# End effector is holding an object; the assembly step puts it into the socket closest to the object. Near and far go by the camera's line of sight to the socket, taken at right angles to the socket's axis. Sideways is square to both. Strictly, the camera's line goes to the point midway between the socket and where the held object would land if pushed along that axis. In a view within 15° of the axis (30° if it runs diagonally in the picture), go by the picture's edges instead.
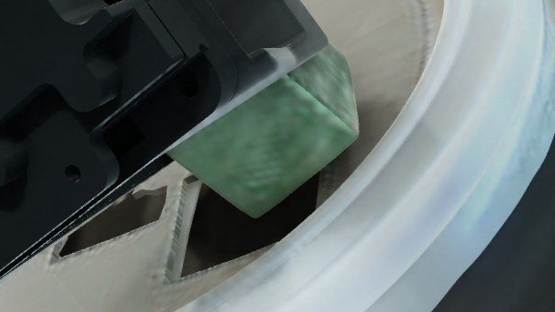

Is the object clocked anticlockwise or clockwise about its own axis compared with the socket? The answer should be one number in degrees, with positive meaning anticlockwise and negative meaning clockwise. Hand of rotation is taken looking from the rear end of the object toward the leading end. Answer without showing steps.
7
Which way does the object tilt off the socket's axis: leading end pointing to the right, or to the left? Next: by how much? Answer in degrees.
13 degrees right
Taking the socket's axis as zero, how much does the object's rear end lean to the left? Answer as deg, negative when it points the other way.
13
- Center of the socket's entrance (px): [245, 200]
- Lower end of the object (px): [304, 139]
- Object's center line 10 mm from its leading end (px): [270, 111]
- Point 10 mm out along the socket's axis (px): [219, 168]
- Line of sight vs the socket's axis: 58 degrees
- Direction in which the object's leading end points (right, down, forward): [0.71, 0.56, 0.44]
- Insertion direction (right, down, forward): [0.52, 0.67, 0.52]
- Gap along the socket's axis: 4.1 mm
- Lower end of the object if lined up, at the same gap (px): [235, 187]
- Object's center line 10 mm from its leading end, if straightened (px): [279, 105]
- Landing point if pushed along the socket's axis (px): [314, 153]
